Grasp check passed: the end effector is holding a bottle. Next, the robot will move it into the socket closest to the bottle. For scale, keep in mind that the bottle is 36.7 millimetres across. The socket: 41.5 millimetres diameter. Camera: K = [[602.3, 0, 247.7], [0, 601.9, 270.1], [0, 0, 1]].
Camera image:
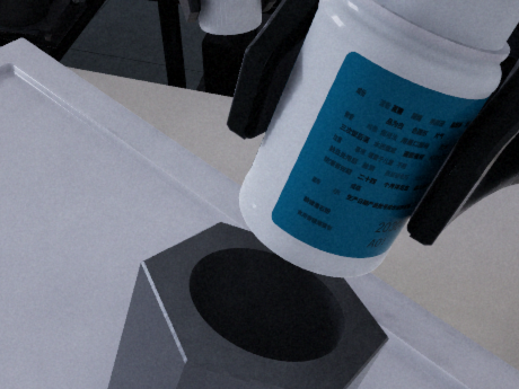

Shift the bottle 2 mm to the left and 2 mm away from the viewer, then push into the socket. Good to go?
Not yet. That move goes the wrong way. Tilt the bottle's tail end 3 deg to the left, pivoting on its leading end. Move the bottle 2 mm to the left and 2 mm toward the viewer. Then guide it straight in.
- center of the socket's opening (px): [268, 299]
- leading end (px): [309, 227]
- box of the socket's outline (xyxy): [189, 248, 344, 361]
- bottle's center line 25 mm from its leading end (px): [358, 136]
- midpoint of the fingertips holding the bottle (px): [342, 145]
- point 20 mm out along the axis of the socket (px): [296, 237]
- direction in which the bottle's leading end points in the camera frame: [-0.34, 0.72, 0.61]
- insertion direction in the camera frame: [-0.30, 0.75, 0.58]
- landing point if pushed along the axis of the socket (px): [277, 298]
